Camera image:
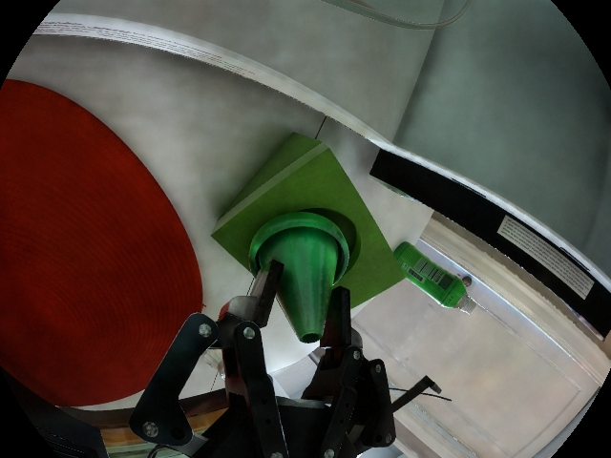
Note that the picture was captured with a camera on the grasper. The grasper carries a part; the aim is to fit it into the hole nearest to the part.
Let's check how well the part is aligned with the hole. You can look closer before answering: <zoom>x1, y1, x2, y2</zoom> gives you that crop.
<zoom>160, 160, 370, 370</zoom>
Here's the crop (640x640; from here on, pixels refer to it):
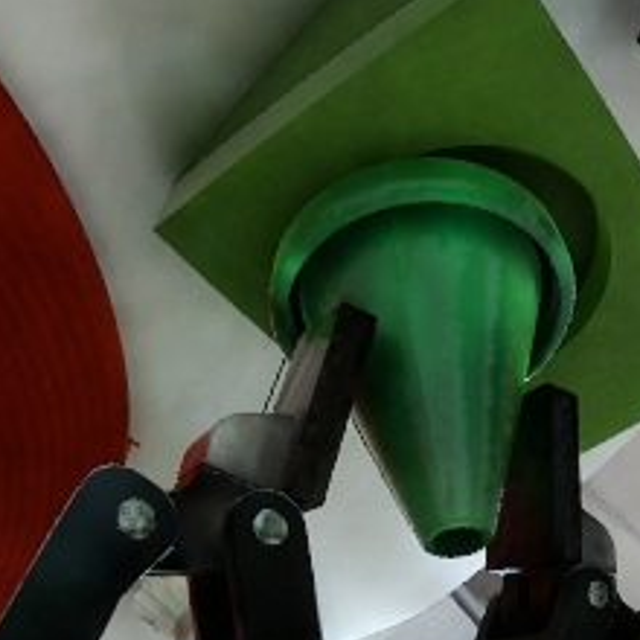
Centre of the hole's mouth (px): [467, 281]
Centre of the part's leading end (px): [421, 289]
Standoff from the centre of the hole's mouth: 0.6 mm
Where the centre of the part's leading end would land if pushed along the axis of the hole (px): [420, 287]

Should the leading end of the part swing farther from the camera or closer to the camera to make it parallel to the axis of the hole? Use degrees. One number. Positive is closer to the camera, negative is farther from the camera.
-1
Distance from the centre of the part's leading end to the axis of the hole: 11.2 mm
